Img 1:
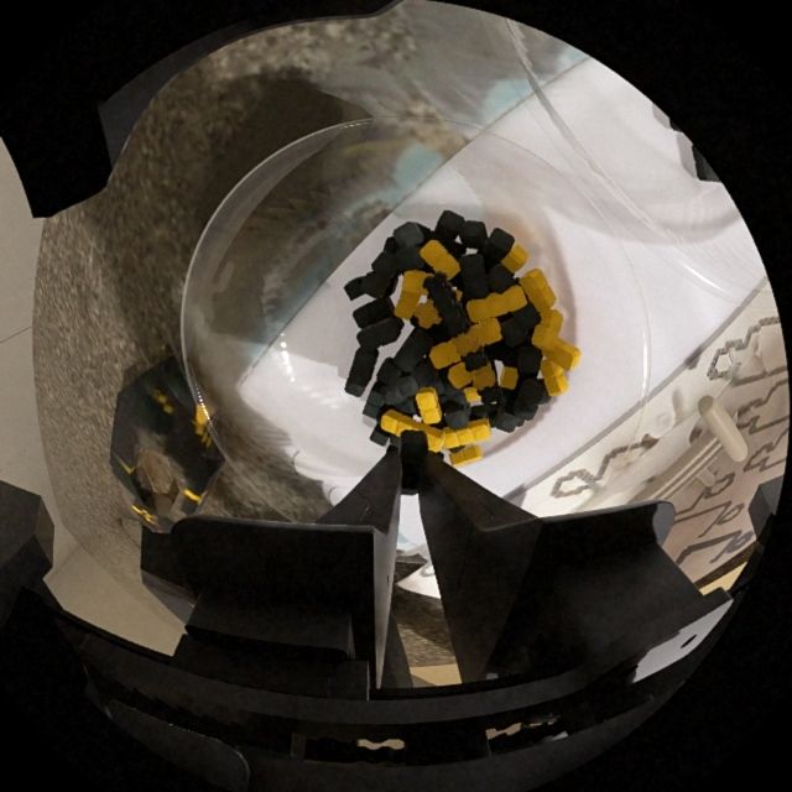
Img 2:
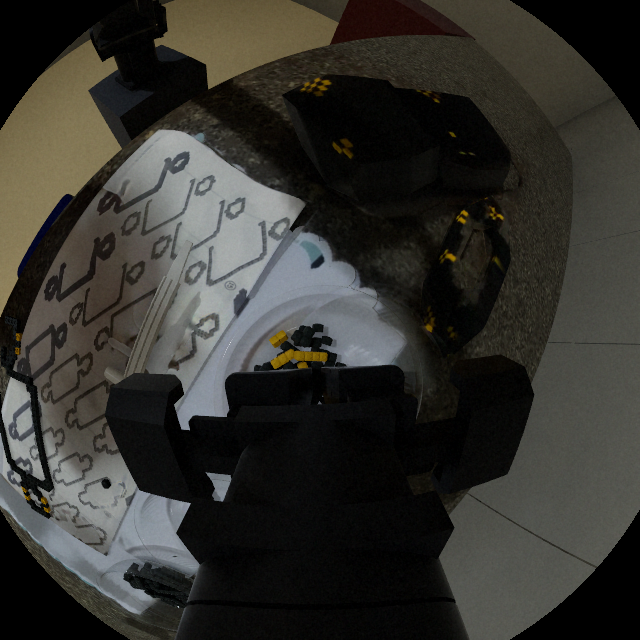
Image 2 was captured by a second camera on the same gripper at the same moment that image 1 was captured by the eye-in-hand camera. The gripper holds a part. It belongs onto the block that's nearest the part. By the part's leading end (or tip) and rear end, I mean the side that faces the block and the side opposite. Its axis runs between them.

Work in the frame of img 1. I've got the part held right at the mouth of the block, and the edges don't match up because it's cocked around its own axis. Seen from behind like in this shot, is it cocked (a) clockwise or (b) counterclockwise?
a
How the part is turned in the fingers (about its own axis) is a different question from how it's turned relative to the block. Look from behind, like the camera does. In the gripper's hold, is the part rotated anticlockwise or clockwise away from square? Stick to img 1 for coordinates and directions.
It's rotated clockwise by 5 degrees.
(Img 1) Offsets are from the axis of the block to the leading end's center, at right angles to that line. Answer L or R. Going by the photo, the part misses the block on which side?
L
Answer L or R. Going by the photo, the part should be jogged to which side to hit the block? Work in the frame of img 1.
R
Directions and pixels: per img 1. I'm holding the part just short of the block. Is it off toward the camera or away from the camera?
It's off away from the camera.
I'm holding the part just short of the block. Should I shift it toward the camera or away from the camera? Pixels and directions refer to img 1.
I should shift it toward the camera.
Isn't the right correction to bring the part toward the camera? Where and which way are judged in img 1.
Yes
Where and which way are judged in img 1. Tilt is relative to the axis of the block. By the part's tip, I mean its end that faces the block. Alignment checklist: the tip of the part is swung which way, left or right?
left
